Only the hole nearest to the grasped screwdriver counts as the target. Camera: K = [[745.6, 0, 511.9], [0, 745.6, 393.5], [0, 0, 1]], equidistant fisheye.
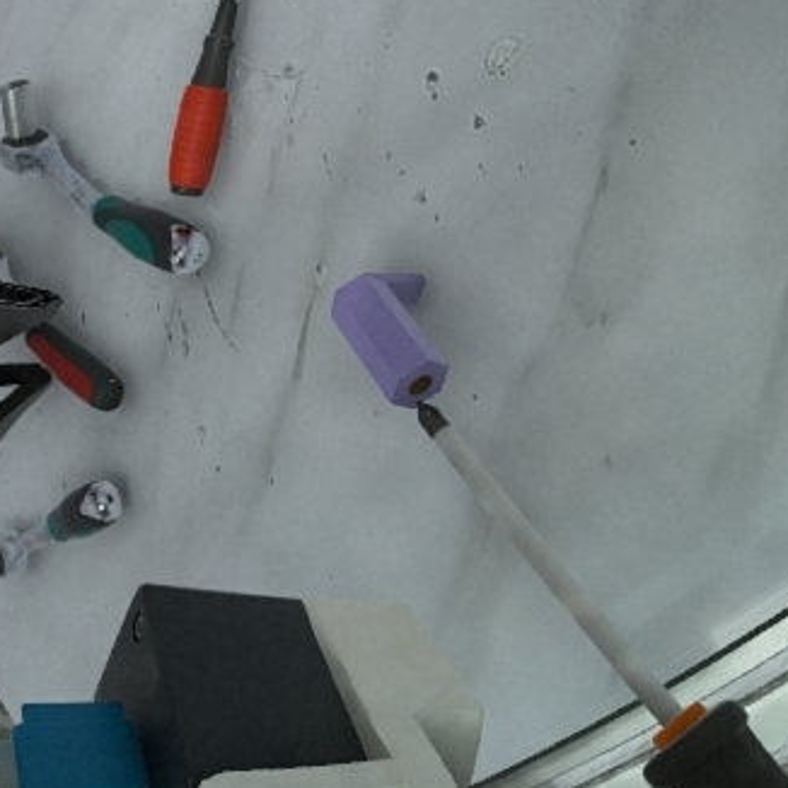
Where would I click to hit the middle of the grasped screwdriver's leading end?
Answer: [417, 402]
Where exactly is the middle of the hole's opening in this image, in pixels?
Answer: [420, 385]
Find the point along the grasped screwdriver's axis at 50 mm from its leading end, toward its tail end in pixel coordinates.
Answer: [533, 548]
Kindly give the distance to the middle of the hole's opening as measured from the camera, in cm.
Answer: 19.2 cm
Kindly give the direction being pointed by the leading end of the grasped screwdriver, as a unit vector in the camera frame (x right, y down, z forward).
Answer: [-0.59, -0.67, 0.45]
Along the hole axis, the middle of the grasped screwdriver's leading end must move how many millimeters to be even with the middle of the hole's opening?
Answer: 1.6 mm
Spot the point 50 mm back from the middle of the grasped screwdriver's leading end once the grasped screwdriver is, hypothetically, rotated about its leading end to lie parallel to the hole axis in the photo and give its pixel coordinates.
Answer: [527, 551]
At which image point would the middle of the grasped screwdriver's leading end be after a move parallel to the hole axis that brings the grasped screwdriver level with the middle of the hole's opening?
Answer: [414, 398]
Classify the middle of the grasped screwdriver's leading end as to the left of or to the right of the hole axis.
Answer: Left
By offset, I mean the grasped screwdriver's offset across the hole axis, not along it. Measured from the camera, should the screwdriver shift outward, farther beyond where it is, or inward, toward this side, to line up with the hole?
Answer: Inward
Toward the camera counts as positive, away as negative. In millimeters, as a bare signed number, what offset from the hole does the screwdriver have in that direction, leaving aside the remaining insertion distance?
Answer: -3.3
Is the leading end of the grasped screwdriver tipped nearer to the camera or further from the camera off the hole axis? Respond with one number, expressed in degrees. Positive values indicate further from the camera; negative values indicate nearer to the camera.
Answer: -1
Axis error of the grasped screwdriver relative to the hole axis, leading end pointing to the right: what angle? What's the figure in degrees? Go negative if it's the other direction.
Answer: -2
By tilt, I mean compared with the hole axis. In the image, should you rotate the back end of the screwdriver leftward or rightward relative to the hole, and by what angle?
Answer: Leftward, 2°
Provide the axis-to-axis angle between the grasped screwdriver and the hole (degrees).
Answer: 2 degrees
